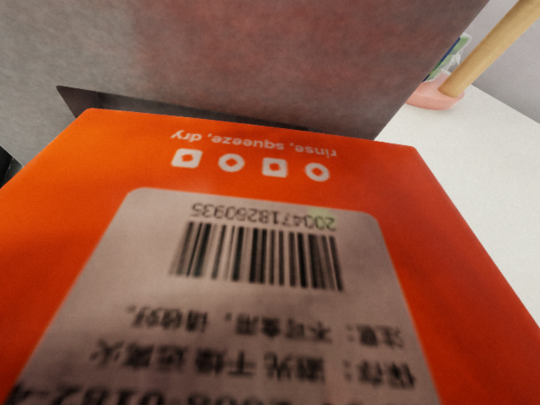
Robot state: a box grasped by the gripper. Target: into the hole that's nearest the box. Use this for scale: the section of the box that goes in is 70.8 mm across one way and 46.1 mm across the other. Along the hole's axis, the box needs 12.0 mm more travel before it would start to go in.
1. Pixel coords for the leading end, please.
x=249, y=189

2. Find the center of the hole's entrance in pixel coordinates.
x=201, y=168

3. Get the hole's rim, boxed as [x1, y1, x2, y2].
[53, 82, 327, 213]

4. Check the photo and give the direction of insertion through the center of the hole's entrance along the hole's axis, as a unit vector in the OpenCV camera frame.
[0.07, -0.80, 0.59]

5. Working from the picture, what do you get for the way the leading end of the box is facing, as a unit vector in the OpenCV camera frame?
[0.06, -0.78, 0.62]

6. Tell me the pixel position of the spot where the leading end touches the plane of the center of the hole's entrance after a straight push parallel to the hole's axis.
x=252, y=161

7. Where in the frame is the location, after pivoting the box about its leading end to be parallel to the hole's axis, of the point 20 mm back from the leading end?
x=244, y=255

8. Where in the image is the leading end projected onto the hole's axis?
x=193, y=195

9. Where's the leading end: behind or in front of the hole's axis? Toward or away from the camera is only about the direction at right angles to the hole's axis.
in front

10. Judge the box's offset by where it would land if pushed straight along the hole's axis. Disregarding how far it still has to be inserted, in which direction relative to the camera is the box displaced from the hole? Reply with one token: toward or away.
toward

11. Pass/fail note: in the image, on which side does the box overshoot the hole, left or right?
Right

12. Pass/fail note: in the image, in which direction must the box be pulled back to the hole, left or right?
Left

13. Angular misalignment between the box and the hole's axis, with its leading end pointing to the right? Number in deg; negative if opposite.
0

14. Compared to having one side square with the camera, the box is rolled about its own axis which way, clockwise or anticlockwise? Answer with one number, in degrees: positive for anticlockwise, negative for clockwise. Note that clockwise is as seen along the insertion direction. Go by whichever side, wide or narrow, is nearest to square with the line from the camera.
-4

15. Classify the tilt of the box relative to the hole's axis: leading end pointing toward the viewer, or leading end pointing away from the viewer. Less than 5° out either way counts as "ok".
ok

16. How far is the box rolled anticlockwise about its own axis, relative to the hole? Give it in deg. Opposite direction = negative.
+2

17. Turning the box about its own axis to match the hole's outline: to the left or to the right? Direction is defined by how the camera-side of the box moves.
right

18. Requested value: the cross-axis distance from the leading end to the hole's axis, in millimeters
18.7
